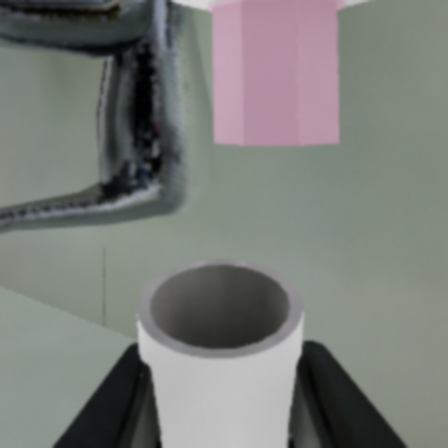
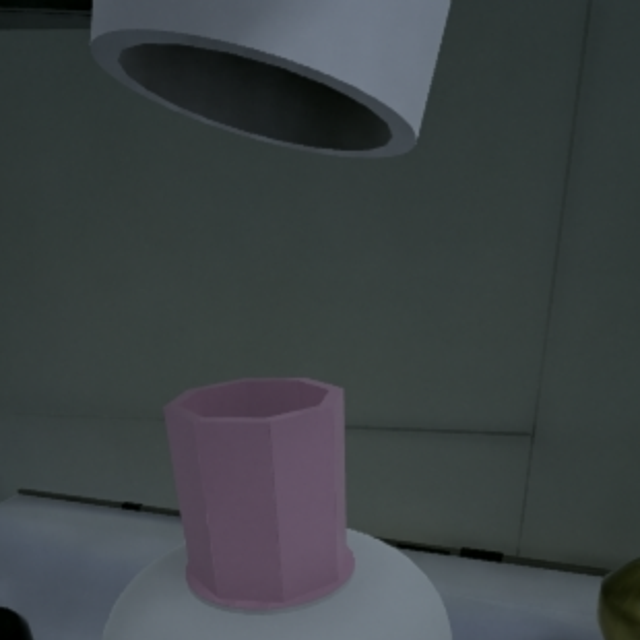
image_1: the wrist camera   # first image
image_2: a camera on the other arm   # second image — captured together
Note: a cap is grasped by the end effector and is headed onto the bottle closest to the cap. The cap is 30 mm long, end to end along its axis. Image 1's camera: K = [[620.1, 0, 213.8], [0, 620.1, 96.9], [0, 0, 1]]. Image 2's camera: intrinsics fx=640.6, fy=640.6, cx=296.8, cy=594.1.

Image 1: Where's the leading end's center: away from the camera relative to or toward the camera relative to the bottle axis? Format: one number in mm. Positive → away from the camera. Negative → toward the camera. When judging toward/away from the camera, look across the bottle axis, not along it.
-0.7

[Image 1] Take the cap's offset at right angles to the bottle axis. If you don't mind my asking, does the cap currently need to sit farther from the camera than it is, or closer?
farther

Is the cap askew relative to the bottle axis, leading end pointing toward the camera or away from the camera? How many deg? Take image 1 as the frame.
17° toward

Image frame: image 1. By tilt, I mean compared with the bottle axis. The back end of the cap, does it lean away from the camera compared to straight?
Yes

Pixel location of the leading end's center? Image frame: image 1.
[219, 302]

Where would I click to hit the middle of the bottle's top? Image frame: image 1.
[278, 141]

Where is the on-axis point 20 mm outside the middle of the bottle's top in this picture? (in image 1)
[280, 281]

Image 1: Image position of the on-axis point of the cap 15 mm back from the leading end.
[221, 389]

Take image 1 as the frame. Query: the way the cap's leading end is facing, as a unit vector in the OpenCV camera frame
[-0.01, -0.96, -0.28]

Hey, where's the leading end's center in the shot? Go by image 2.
[259, 105]

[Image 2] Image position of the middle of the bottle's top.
[253, 397]

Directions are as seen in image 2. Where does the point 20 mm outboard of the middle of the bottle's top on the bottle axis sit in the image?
[231, 162]

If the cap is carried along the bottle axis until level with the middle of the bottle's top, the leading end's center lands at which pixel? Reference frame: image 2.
[282, 417]

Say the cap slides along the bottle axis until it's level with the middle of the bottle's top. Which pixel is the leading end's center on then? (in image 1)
[217, 142]
